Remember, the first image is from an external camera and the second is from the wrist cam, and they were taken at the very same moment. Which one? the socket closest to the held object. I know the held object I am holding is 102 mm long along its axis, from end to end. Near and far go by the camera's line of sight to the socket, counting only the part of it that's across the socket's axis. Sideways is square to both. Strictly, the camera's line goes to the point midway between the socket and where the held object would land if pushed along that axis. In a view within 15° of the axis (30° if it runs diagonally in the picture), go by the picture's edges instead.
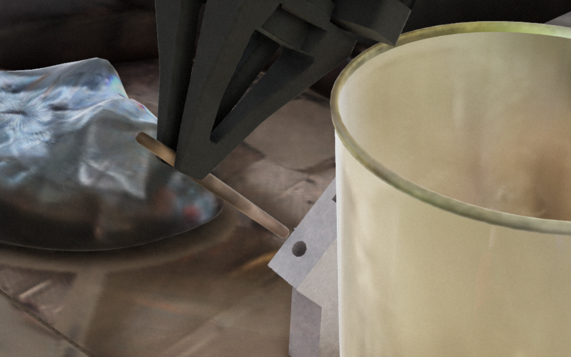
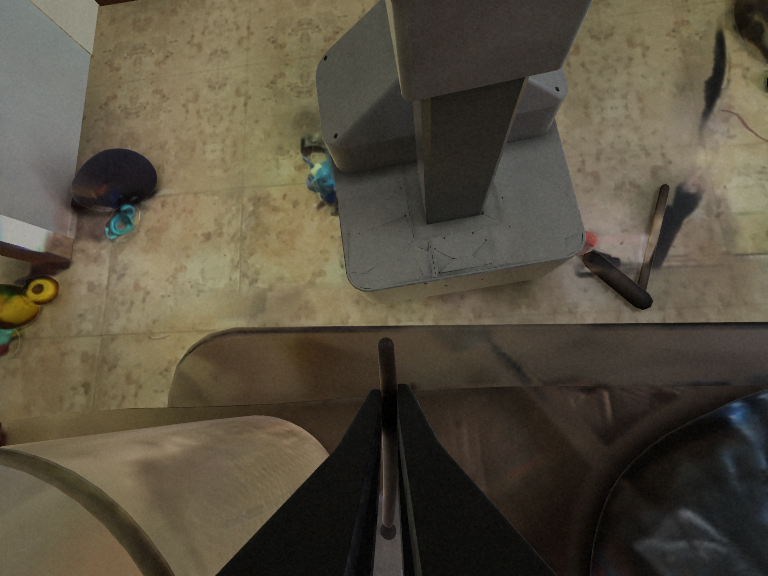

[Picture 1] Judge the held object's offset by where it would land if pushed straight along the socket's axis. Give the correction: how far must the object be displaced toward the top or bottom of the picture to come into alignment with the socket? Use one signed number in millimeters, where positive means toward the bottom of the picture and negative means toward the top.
+1.8 mm
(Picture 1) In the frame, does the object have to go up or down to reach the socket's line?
It has to go down in the frame.
